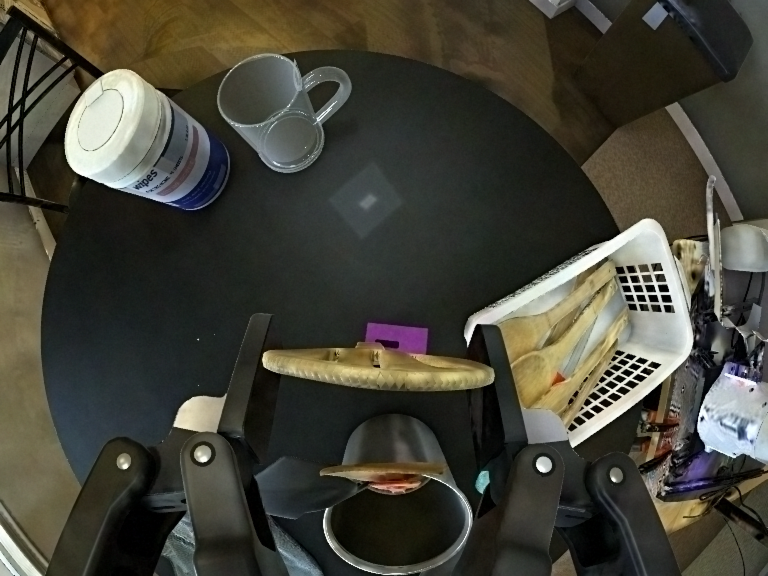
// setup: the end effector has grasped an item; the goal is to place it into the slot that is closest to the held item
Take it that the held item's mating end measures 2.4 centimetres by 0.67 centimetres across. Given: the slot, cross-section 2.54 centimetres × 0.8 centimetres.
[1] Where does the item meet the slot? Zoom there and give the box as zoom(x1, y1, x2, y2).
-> zoom(320, 290, 420, 390)
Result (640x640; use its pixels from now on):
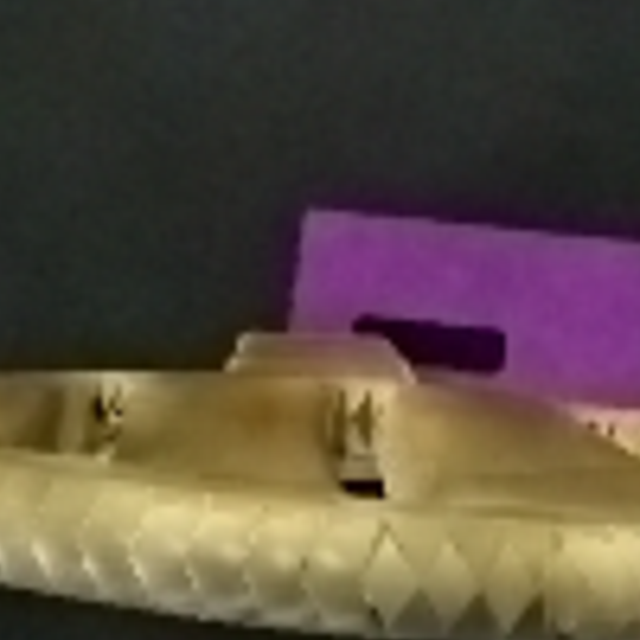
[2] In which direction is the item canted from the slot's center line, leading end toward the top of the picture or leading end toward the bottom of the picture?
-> Up
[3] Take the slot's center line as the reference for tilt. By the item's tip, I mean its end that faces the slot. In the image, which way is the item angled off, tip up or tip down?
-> Tip up
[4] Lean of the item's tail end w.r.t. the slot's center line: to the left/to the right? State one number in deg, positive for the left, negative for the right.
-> -5
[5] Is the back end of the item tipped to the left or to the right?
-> right
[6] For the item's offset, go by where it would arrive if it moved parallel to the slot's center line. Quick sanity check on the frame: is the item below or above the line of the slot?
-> Below
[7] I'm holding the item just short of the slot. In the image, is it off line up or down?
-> down
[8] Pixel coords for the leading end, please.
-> (314, 353)
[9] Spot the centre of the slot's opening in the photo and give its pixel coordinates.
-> (427, 346)
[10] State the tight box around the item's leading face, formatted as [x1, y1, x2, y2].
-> [242, 331, 386, 373]
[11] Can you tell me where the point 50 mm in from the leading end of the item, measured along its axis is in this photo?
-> (321, 358)
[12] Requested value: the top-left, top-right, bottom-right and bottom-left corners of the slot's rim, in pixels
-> (353, 314), (508, 330), (503, 378), (347, 361)
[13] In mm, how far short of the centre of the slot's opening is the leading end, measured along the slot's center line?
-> Hard to tell from nearly end-on: roughly 0 to 18 mm. A side view would help.
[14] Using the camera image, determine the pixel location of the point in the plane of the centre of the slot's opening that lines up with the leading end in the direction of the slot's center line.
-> (316, 361)
